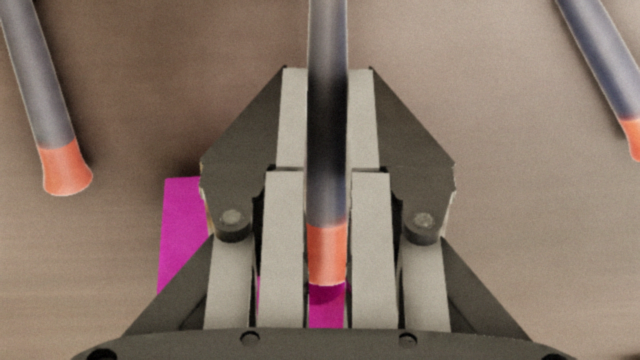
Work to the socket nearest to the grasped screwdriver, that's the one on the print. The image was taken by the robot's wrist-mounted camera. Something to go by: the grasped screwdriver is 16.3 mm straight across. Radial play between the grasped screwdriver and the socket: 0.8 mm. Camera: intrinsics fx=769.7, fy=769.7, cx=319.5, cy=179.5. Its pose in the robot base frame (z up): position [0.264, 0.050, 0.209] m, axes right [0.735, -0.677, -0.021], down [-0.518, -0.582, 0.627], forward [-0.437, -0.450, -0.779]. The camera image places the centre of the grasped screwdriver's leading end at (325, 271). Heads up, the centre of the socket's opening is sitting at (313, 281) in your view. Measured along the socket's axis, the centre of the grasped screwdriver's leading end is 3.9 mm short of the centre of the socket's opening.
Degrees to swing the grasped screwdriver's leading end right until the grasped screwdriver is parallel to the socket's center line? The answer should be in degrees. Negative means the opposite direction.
-1
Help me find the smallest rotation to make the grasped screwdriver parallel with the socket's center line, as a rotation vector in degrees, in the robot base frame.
[10, -9, -1]
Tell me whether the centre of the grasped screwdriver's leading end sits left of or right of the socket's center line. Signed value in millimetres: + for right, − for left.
+3.3
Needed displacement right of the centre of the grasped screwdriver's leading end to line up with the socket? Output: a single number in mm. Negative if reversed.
-3.3
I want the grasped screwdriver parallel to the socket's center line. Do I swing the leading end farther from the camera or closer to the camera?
Farther
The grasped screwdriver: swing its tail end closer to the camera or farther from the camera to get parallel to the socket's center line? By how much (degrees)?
Closer, 13 degrees
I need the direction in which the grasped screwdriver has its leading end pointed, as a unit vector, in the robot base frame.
[-0.66, -0.72, 0.23]
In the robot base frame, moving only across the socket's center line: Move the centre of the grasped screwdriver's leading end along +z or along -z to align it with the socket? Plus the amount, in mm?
+z, 0.5 mm
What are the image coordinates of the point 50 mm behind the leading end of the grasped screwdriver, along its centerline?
(327, 106)
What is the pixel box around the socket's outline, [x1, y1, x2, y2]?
[282, 259, 344, 305]
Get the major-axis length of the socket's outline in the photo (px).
63 px
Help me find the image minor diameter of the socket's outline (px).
45 px
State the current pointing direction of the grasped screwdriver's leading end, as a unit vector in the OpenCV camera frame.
[-0.01, 0.90, 0.43]
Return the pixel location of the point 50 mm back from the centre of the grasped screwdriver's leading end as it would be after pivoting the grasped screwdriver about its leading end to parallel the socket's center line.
(329, 127)
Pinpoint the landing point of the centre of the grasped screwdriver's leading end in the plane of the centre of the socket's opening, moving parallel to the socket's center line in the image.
(325, 280)
